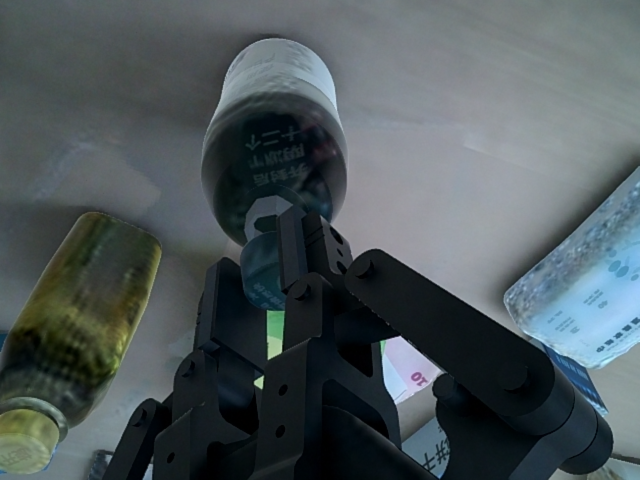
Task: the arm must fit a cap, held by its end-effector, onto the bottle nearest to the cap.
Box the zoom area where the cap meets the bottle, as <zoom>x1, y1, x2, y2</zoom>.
<zoom>220, 150, 390, 320</zoom>
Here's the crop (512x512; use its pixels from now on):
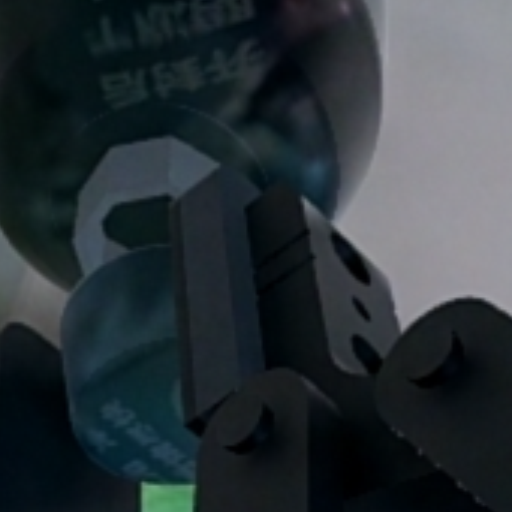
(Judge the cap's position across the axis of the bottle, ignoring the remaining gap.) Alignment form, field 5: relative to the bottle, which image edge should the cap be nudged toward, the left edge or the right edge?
Left edge
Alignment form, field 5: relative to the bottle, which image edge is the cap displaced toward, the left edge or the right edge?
Right edge
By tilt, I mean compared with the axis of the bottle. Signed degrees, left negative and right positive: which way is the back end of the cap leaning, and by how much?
+8°
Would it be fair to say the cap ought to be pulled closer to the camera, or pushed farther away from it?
pushed
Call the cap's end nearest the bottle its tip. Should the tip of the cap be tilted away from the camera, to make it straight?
Yes
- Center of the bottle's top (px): [155, 253]
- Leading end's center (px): [170, 320]
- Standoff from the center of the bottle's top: 18.5 mm
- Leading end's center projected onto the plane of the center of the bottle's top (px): [174, 234]
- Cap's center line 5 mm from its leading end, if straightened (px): [169, 346]
